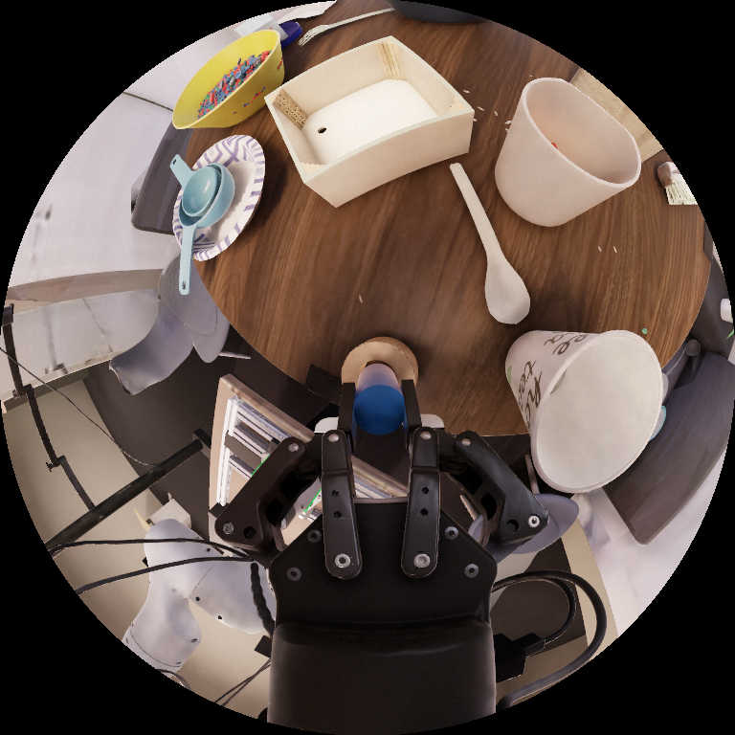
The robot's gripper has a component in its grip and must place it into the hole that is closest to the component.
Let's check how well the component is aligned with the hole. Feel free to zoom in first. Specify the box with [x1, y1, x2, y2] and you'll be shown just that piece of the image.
[300, 330, 420, 450]
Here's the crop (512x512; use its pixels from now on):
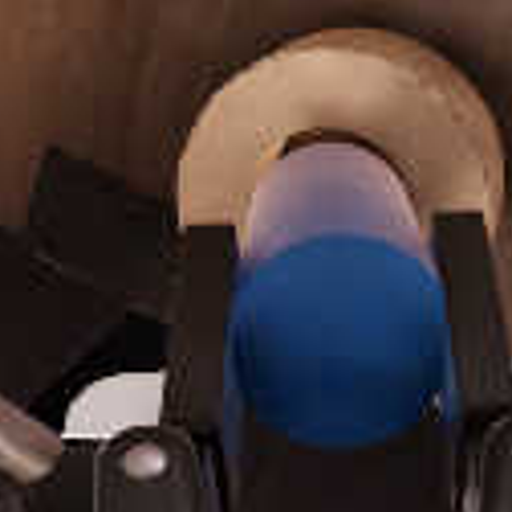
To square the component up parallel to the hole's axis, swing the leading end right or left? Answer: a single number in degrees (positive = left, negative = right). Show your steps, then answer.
Leading end at [330, 222]
50 mm back along its center line: [338, 320]
If it were straight, that would be at [246, 334]
The difference has a component of 89.3 px right
At about 7.07 px/mm, that's 89.3 / 7.07 = 12.6 mm
Its tail end leans asin(12.6 / 50) = 15° that way, so its leading end points left
Final answer: -15
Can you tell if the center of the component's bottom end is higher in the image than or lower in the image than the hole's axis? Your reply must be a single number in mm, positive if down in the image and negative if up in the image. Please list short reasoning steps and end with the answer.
Leading end at [330, 222], hole at [329, 212]
Gap along the axis ≈ 6.4 mm
Pushed straight in, it lands at [337, 212]
Its miss has a component of 0.7 px up in the image
Scale that way ≈ 5.14 px/mm
Offset = 0.7 / 5.14 = 0.1 mm
Final answer: -0.1
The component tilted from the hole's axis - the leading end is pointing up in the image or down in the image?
down
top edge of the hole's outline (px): [329, 128]
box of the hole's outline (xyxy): [247, 128, 413, 292]
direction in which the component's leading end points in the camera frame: [0.01, -0.21, 0.98]
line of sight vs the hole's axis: 22 degrees
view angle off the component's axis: 15 degrees
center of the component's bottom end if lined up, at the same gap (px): [320, 222]
